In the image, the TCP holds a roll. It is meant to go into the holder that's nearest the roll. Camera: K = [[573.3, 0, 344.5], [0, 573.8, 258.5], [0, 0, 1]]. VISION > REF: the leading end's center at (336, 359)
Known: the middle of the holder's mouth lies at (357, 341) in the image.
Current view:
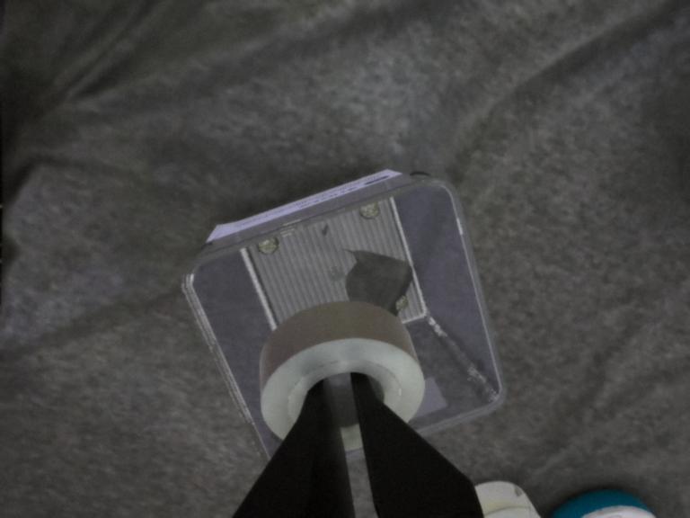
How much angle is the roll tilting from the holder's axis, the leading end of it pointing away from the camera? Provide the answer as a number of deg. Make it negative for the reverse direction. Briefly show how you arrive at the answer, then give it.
Leading end at (336, 359)
10 mm back along its center line: (340, 380)
If it were straight, that would be at (340, 374)
The difference has a component of 7.5 px further from the camera
At about 2.61 px/mm, that's 7.5 / 2.61 = 2.9 mm
Its back end leans asin(2.9 / 10) = 17° that way, so its leading end points nearer to the camera
Answer: -17
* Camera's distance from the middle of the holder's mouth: 21.3 cm
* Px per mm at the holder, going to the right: 2.7
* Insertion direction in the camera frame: [-0.13, -0.32, 0.94]
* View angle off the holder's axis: 28 deg
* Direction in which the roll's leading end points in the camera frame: [-0.14, -0.58, 0.80]
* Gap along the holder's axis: 10.8 mm
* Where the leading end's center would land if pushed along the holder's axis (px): (333, 345)
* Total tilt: 17 deg
